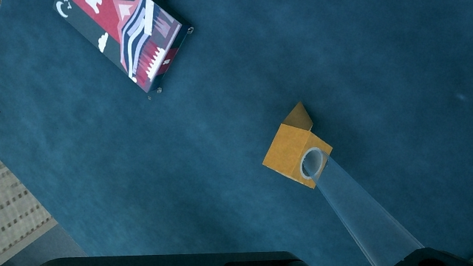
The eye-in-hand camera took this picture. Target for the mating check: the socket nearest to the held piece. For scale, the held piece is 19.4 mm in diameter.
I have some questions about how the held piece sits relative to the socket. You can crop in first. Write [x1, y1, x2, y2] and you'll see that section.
[270, 100, 430, 260]
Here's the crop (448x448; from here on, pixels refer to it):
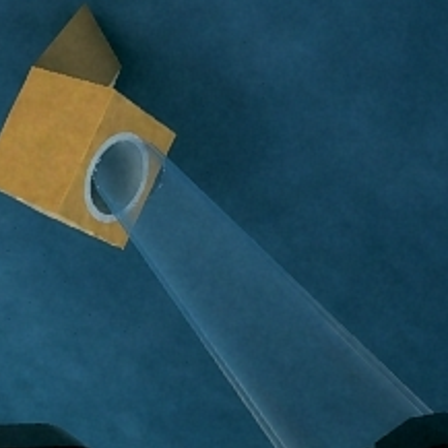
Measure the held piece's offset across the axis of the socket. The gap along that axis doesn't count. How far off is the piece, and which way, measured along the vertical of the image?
2 mm toward the top
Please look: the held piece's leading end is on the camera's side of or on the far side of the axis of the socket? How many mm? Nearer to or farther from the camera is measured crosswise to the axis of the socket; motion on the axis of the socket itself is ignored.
camera's side, 4 mm
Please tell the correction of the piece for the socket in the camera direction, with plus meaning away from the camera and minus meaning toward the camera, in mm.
+4 mm
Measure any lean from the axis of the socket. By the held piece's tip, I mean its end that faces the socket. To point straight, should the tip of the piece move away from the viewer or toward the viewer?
toward
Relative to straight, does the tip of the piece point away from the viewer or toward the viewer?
away
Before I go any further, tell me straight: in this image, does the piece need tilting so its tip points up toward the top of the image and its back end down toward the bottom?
No
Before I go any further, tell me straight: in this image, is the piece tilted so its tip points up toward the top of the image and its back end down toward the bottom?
Yes
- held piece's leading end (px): [129, 172]
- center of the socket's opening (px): [117, 177]
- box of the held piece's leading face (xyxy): [92, 136, 165, 207]
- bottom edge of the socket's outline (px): [104, 214]
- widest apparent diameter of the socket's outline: 77 px
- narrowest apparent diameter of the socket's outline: 49 px
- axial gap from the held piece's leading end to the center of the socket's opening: 6 mm
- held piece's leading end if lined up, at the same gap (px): [134, 183]
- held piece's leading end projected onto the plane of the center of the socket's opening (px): [112, 166]
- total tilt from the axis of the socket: 34°
